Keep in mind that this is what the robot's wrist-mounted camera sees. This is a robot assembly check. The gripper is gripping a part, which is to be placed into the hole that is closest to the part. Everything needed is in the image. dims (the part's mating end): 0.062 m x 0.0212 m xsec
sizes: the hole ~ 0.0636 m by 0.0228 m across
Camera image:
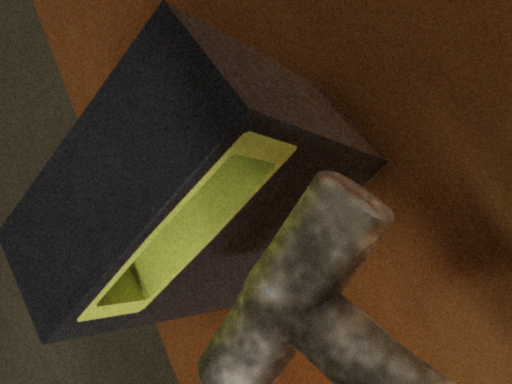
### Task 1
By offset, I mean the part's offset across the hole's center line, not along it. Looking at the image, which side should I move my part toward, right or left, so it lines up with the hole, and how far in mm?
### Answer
Left, 12.5 mm

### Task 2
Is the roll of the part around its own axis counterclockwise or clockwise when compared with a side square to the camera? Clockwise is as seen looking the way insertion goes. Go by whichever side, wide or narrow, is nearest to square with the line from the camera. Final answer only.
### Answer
counterclockwise

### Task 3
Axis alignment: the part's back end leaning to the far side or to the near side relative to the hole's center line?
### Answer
near side

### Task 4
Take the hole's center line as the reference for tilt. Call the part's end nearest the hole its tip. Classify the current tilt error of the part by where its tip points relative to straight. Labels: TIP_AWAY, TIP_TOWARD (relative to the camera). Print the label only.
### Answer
TIP_AWAY

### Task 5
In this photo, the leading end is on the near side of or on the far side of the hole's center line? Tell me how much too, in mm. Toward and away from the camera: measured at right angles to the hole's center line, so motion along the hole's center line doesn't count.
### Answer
near side, 6.2 mm

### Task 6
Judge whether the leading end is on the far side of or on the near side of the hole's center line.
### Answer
near side

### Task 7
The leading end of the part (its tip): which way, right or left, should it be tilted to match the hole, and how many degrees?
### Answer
Right, 14.0°

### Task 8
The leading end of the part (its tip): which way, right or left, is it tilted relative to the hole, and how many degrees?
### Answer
Left, 14.0°
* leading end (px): (258, 266)
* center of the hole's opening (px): (184, 236)
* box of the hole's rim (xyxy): [92, 152, 278, 307]
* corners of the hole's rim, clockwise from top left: (230, 152), (278, 164), (149, 299), (92, 307)
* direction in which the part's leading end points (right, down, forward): [-0.71, -0.58, 0.40]
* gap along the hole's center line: 21.4 mm
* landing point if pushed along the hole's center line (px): (217, 204)
